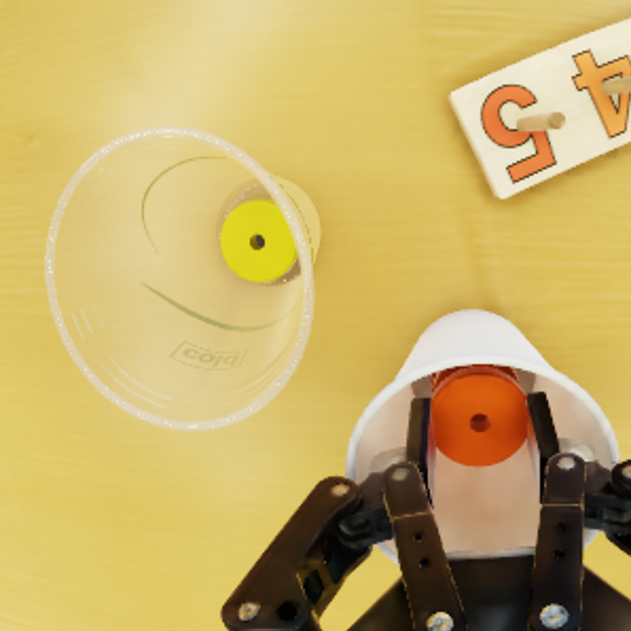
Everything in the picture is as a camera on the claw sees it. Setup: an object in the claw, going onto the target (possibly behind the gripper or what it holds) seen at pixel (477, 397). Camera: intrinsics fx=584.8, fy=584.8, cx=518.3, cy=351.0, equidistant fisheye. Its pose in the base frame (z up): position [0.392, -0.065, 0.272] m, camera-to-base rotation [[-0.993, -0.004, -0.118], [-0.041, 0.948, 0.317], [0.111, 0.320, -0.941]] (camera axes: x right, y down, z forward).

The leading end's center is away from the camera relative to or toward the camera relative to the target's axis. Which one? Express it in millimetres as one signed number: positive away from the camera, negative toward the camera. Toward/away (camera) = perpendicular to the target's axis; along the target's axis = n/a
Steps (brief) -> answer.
Leading end at [478, 412], target at [477, 397]
Gap along the axis ≈ 31.0 mm
Pushed straight on, it lands at [474, 382]
Its miss has a component of 14.9 px toward the camera
Scale that way ≈ 2.17 px/mm
Offset = 14.9 / 2.17 = 6.9 mm
Answer: -6.9
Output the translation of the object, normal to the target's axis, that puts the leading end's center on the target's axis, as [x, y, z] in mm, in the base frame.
[-1.1, 6.8, 0.0]
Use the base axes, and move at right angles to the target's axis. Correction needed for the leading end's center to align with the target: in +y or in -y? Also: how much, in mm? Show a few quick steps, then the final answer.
Move right ≈ 0.3 mm, along [-0.99, -0.12, 0.00]
Move away from the camera ≈ 6.9 mm, along [-0.12, 0.99, 0.00]
y: 0.3 × -0.12 + 6.9 × 0.99 = 6.8 mm
Answer: 6.8 mm +y
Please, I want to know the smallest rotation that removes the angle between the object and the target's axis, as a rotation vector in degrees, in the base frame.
[0, 1, 0]
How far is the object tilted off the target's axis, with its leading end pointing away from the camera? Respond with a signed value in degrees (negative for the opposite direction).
0
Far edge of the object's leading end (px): [483, 456]
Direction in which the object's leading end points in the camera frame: [-0.13, -0.31, 0.94]
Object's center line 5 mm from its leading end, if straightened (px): [479, 418]
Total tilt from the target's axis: 1 deg
